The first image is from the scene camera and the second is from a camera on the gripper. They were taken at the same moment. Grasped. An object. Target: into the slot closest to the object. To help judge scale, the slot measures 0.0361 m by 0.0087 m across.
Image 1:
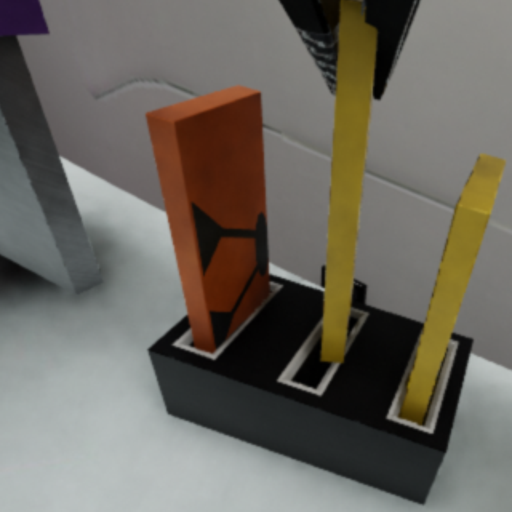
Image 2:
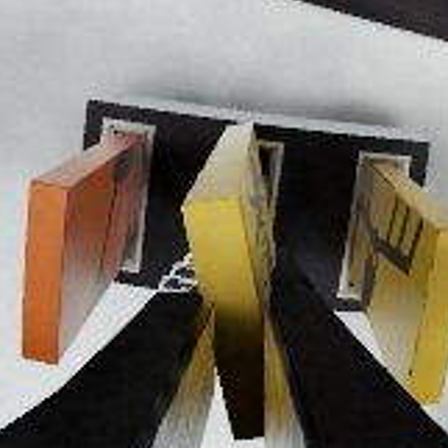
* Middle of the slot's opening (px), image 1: [328, 343]
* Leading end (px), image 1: [337, 327]
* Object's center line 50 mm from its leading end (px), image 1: [349, 188]
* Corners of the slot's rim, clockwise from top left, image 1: [335, 305], [362, 314], [318, 389], [285, 378]
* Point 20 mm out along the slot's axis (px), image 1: [331, 295]
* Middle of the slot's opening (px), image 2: [247, 216]
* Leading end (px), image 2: [250, 187]
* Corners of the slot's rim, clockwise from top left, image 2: [236, 144], [275, 149], [258, 283], [220, 279]
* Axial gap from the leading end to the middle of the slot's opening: 0.6 mm
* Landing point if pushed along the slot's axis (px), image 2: [250, 186]
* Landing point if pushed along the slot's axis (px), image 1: [337, 328]
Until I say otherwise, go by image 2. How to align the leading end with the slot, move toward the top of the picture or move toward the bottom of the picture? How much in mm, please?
Down, 8.0 mm
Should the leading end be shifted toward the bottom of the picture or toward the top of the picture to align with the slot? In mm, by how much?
Down, 8.0 mm
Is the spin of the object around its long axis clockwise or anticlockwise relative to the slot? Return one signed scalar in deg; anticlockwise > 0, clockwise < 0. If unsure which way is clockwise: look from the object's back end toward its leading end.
17
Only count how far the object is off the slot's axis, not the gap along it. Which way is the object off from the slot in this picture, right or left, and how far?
Right, 0.9 mm
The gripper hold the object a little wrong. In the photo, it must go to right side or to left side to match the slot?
Left side
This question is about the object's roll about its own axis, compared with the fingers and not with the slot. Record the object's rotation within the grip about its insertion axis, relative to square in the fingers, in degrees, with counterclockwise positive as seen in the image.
+13°
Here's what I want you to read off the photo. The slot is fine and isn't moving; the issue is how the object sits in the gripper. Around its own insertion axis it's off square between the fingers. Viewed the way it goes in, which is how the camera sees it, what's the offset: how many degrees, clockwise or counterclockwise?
13 degrees counterclockwise
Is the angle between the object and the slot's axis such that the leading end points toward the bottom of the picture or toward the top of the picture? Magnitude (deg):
Down, 1°
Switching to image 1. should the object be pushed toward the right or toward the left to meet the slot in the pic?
toward the left
